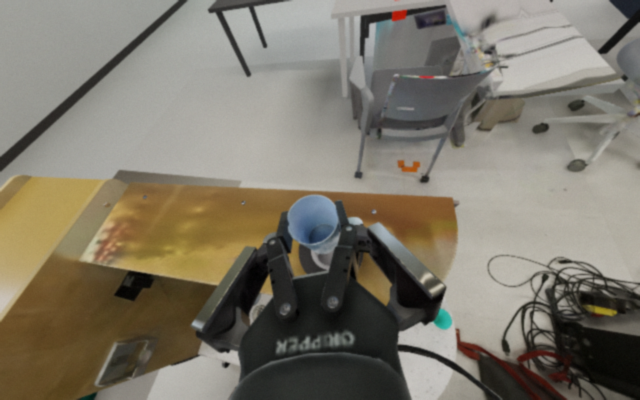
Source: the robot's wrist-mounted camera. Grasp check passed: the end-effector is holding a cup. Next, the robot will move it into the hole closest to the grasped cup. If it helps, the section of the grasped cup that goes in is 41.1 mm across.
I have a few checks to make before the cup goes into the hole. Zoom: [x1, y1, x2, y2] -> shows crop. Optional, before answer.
[270, 200, 370, 300]
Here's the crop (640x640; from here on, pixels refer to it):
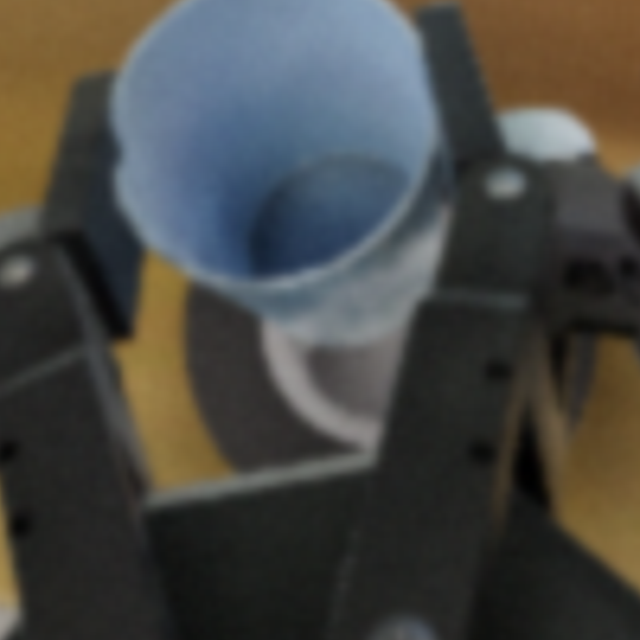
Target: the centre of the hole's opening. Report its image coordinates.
(384, 314)
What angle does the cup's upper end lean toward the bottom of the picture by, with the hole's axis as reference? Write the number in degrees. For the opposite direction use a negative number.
-1
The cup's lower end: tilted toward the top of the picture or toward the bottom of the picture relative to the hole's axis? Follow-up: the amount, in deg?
1° down
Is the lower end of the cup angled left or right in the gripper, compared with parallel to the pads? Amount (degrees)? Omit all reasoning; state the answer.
1° right
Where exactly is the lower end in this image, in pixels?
(343, 246)
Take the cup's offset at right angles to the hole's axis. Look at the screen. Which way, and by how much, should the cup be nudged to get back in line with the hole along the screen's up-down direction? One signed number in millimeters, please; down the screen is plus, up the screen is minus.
+7 mm
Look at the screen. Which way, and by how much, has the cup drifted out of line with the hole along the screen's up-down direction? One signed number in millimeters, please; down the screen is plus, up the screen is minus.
-7 mm
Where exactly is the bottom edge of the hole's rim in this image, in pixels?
(387, 421)
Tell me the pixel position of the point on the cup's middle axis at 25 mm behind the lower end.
(319, 204)
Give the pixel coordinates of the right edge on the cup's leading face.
(444, 241)
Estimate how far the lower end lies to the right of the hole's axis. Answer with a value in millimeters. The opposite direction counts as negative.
-4
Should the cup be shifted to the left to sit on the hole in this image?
No
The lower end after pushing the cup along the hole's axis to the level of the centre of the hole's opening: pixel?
(363, 282)
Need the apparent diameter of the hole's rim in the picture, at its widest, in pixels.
206
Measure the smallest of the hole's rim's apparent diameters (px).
199
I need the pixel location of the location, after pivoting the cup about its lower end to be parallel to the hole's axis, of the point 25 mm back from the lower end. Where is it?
(322, 206)
